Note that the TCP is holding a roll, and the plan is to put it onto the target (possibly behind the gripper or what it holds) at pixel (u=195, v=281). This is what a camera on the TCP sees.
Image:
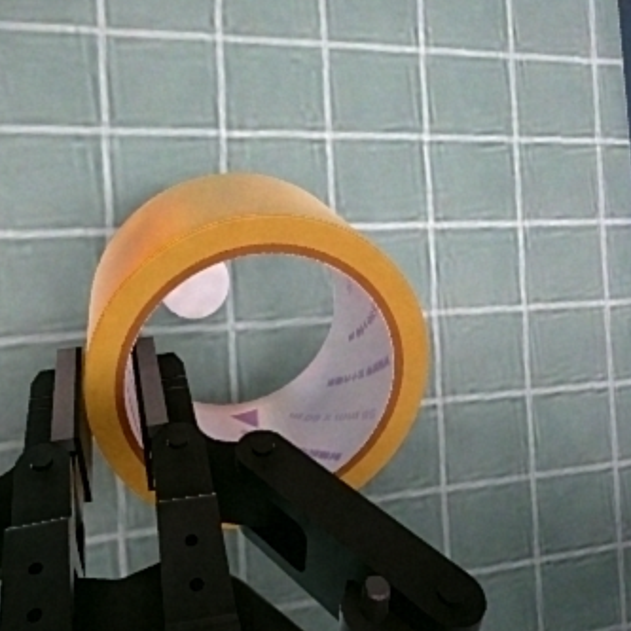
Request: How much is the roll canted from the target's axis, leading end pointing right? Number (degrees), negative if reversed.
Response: 7.1

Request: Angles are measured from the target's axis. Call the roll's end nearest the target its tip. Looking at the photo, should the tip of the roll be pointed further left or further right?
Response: It should be pointed further left.

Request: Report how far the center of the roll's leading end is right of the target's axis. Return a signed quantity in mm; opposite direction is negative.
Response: 4.0

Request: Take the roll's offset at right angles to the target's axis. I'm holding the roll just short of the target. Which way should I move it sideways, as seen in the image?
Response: Left.

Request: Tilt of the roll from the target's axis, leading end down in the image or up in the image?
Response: up

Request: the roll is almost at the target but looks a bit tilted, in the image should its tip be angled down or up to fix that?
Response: its tip should be angled down.

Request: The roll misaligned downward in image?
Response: Yes

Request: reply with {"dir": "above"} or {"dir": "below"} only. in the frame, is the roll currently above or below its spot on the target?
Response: {"dir": "below"}

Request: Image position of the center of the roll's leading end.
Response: (231, 308)

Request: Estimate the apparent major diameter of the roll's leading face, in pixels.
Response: 277 px

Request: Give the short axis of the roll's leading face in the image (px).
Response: 253 px

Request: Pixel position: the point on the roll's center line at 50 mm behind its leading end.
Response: (260, 377)

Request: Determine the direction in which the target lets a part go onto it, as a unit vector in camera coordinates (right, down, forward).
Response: [-0.30, 0.02, 0.95]

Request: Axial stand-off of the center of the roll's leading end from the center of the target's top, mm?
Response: Unclear when looking along the axis: roughly 8 to 36 mm. A look from the side would help.

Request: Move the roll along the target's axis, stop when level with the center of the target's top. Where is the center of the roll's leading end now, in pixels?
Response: (205, 305)
